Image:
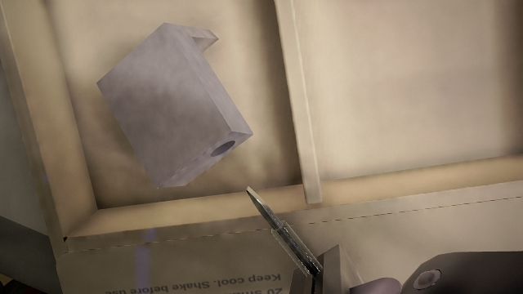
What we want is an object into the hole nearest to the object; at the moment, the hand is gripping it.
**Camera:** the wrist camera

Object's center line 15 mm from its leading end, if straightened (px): [279, 240]
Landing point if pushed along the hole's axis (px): [222, 148]

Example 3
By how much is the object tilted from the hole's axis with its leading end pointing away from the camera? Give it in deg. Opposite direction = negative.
-25

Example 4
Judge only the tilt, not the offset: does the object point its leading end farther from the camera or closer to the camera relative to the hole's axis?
Closer
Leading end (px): [247, 188]
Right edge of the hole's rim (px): [235, 141]
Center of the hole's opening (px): [223, 148]
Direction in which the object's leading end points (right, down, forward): [-0.60, -0.77, -0.22]
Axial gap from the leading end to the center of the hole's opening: 12.0 mm

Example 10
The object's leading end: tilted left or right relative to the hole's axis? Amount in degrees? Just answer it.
7° left
